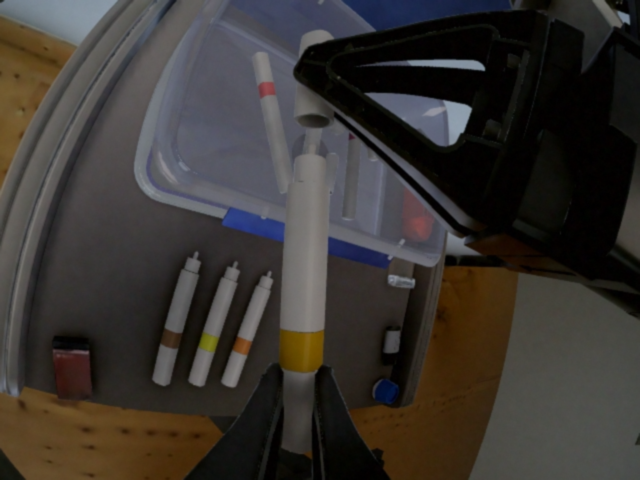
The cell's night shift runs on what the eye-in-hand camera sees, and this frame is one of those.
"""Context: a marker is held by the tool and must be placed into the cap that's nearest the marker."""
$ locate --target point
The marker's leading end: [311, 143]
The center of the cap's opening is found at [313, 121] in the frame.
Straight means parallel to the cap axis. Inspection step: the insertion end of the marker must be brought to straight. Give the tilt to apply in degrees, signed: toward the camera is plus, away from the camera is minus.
4°
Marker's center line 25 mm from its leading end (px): [307, 215]
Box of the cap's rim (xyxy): [297, 114, 329, 127]
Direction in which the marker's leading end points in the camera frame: [0.04, -0.99, 0.12]
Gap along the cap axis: 8.0 mm
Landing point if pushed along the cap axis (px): [312, 121]
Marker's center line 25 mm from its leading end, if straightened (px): [307, 216]
